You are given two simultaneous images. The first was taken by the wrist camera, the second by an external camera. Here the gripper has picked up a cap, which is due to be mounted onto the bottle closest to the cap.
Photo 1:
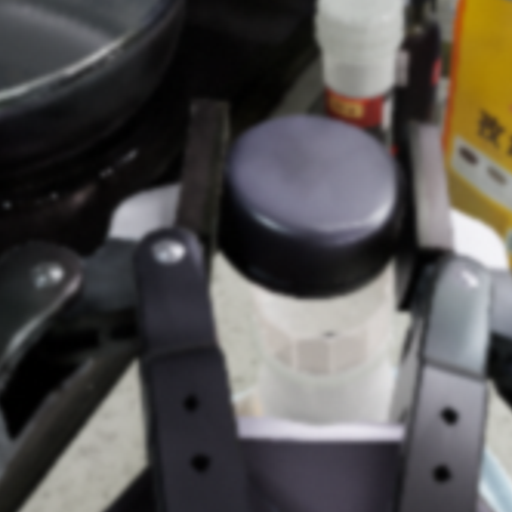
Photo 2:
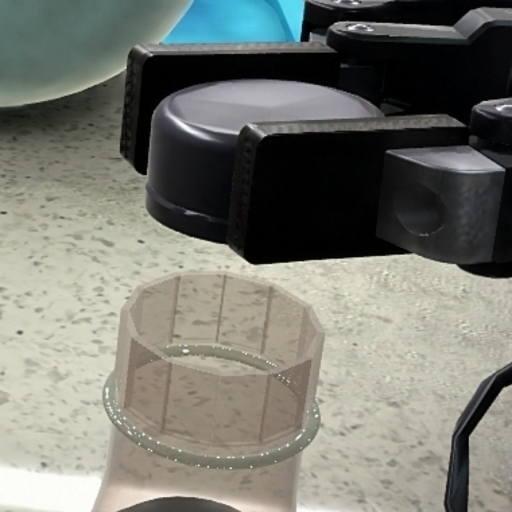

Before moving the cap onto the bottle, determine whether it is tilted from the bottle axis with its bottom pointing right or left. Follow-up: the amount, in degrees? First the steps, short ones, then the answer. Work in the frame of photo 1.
Bottom at (306, 227)
10 mm back along its center line: (312, 195)
If it were straight, that would be at (304, 196)
The difference has a component of 7.5 px right
At about 4.65 px/mm, that's 7.5 / 4.65 = 1.6 mm
Its rear end leans asin(1.6 / 10) = 9° that way, so its bottom points left
So: Left, 9°

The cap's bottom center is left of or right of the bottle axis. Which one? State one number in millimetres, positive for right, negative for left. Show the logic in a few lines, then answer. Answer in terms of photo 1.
Bottom at (306, 227), bottle at (323, 280)
Gap along the axis ≈ 23.9 mm
Pushed straight on, it lands at (309, 292)
Its miss has a component of 14.4 px left
Scale that way ≈ 4.06 px/mm
Offset = 14.4 / 4.06 = 3.5 mm
So: -3.5

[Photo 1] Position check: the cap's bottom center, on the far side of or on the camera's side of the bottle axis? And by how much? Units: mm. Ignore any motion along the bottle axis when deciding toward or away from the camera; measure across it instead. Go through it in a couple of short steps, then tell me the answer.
Photo 1: bottom at (306, 227), bottle at (323, 280)
Photo 2: bottom at (266, 208), bottle at (222, 321)
Let g be the gap along the axis, d the offset away from photo 1's camera, and s the offset to the right in photo 1
s ≈ -3.5 mm
In photo 1 it looks 12.0 mm out along the axis: 0.62 g + 0.79 d + 0.01 s = 12.0
In photo 2 it looks 19.8 mm out along the axis: 0.86 g - 0.24 d + 0.45 s = 19.8
Solving: g = 23.9 mm, d = -3.5 mm
So: Camera's side, 3.5 mm

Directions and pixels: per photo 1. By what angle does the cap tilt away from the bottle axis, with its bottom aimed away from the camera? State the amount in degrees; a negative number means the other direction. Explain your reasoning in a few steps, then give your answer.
If it were straight, the cap would be seen about 42° from end-on
It's seen about 43° from end-on
Its rear end leans 43 - 42 = 1° away from the camera, so its bottom points towards the camera
So: -1
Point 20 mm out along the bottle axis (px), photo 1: (321, 226)
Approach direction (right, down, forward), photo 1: [-0.02, 0.73, 0.68]
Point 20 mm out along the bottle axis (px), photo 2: (236, 220)
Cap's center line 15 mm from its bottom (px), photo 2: (269, 123)
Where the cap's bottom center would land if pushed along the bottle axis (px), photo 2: (249, 329)

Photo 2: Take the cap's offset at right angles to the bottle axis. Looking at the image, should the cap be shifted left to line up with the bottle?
Yes

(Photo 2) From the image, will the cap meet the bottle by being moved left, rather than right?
Yes
